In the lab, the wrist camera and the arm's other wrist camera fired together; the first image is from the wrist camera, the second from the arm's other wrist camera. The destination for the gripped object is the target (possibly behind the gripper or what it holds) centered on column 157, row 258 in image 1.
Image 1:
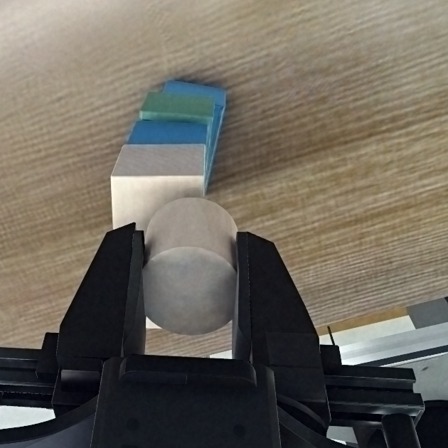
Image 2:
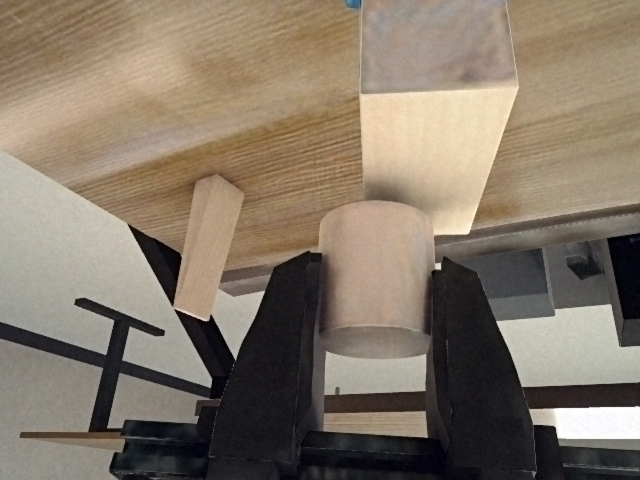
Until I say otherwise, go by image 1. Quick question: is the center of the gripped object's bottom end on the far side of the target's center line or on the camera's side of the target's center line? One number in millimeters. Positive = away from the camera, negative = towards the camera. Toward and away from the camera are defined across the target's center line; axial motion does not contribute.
-13.0
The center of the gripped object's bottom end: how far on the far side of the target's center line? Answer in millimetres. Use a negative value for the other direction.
-13.0
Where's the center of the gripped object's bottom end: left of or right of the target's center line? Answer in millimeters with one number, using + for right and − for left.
+10.5
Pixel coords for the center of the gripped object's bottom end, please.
x=192, y=238
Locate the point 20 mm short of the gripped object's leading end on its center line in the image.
x=189, y=273
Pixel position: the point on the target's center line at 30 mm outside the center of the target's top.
x=149, y=312
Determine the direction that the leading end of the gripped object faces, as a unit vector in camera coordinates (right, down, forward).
[0.12, -0.47, 0.87]
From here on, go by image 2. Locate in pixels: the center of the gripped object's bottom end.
x=375, y=228
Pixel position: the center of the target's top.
x=425, y=178
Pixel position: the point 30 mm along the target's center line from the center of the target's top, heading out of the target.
x=429, y=298
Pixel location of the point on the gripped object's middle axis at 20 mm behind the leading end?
x=375, y=303
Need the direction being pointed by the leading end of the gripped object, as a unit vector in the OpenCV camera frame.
[0.05, -0.90, 0.44]
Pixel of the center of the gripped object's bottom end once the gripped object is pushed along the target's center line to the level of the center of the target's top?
x=376, y=204
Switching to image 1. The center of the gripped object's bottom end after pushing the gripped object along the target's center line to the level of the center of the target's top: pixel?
x=192, y=227
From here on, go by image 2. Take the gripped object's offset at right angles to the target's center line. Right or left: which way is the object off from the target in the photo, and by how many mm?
Left, 12.0 mm
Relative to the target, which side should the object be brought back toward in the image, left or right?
Right
